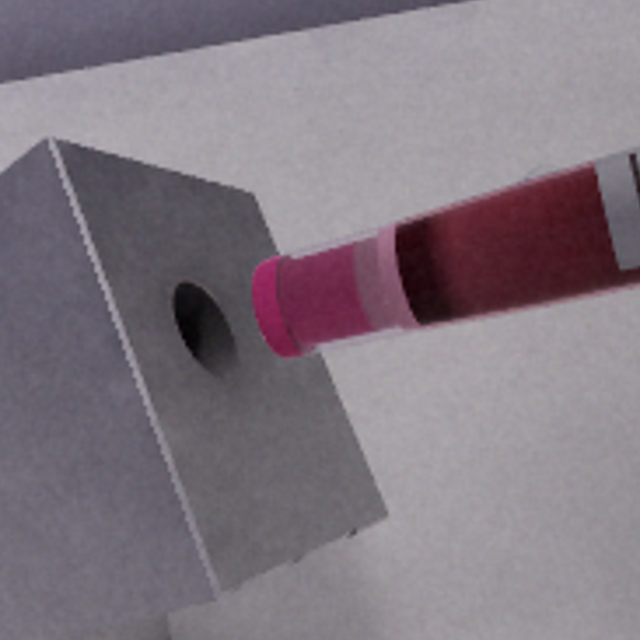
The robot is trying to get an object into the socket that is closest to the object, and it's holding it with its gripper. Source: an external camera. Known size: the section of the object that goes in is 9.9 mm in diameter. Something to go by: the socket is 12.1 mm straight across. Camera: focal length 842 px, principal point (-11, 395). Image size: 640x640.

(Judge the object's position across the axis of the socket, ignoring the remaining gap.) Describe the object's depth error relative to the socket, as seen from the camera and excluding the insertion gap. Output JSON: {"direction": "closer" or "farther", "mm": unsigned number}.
{"direction": "closer", "mm": 9.1}
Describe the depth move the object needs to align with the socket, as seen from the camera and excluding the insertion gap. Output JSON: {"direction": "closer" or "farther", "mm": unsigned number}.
{"direction": "farther", "mm": 9.1}
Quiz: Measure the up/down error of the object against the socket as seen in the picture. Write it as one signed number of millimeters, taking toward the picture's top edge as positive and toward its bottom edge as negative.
-1.3 mm
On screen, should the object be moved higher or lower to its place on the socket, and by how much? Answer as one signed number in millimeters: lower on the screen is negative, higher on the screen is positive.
+1.3 mm
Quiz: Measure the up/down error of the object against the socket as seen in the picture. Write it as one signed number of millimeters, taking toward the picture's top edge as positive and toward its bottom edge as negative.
-1.3 mm
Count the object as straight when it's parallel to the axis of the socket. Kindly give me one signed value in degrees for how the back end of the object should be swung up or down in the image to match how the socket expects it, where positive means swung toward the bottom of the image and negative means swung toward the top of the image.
-12°
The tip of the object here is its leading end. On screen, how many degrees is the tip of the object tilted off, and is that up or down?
12°, up
